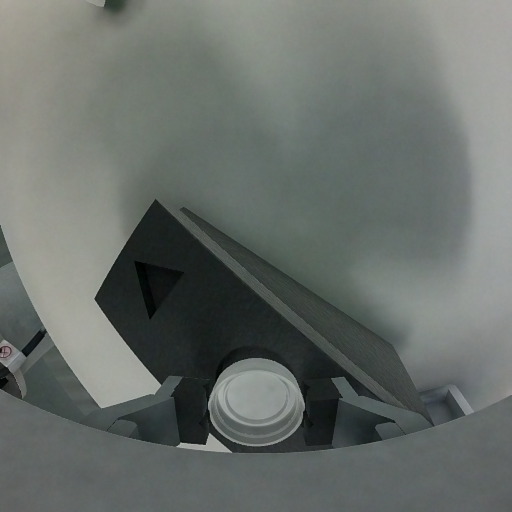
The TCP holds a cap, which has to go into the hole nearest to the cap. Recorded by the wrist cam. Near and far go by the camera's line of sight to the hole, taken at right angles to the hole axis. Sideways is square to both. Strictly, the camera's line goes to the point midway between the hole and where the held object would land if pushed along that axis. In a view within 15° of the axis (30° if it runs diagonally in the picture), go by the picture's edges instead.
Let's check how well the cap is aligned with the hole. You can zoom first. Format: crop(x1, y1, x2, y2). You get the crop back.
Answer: crop(170, 290, 340, 460)
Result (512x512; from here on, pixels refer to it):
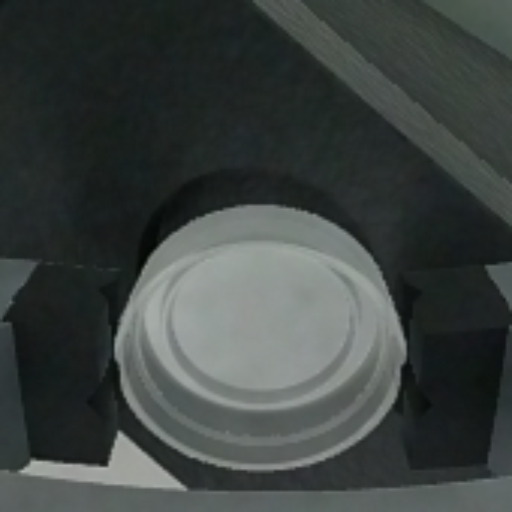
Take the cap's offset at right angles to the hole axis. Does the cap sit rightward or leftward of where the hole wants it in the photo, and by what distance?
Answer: Rightward, 3 mm
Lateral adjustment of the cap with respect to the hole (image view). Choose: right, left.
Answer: Left
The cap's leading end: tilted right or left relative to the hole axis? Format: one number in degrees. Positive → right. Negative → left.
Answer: -15
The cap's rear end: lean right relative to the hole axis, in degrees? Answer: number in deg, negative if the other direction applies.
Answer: 15
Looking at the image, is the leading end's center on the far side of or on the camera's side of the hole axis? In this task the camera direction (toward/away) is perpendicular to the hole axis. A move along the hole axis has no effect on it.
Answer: far side
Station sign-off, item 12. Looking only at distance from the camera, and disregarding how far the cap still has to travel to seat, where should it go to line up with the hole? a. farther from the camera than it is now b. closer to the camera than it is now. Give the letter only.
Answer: b
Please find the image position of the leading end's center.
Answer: [261, 315]
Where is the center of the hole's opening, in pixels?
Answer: [254, 286]
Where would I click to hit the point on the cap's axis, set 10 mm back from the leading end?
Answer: [260, 358]
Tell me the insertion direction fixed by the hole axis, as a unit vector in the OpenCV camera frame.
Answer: [0.26, 0.08, 0.96]
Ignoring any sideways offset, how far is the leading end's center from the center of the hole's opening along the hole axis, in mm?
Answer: 4 mm
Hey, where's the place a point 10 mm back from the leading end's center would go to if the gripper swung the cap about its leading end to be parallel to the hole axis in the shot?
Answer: [237, 351]
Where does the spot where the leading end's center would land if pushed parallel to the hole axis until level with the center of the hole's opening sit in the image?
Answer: [269, 301]
